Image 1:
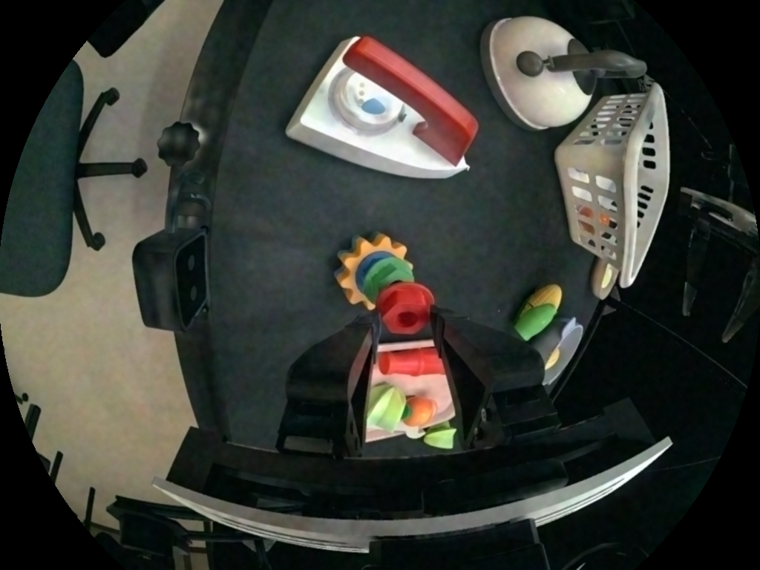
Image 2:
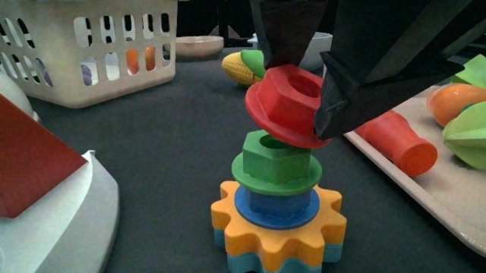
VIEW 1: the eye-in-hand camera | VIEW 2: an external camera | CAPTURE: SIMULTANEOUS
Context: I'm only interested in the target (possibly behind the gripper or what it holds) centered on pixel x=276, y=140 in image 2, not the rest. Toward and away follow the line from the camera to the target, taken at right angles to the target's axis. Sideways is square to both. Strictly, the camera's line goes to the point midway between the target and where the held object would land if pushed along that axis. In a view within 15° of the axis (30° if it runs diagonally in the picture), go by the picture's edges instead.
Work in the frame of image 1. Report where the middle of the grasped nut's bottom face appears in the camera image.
(404, 304)
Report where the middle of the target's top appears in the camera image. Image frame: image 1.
(396, 290)
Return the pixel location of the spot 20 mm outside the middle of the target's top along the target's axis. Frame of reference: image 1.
(413, 305)
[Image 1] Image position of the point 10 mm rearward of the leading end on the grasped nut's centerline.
(405, 316)
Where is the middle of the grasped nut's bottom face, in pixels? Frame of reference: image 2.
(289, 114)
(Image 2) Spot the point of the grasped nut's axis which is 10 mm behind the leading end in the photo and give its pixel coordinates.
(301, 91)
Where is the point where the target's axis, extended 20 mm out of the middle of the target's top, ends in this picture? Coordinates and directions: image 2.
(278, 87)
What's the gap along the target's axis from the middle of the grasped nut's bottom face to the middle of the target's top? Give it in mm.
9.7 mm
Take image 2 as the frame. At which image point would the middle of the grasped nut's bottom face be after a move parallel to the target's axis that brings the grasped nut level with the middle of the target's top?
(287, 138)
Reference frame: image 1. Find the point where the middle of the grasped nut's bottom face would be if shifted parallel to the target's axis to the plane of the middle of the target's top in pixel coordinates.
(397, 297)
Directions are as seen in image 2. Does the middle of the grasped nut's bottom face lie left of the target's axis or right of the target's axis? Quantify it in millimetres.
right, 4.0 mm
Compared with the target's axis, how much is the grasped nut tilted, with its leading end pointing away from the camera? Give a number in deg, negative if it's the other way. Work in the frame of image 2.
14
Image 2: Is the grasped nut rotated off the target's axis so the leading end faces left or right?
left
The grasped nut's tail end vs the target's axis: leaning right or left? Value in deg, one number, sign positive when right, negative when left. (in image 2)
23
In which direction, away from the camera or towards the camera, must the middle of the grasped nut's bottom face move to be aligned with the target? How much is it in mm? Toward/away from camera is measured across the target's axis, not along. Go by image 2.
towards, 2.8 mm
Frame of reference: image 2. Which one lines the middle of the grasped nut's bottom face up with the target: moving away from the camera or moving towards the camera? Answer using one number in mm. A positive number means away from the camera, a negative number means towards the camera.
-2.8
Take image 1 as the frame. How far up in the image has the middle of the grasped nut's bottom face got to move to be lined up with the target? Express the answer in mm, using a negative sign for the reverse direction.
2.9
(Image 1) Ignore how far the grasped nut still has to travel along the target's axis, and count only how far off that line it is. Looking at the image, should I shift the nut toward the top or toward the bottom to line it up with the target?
Shift it toward the top of the image.
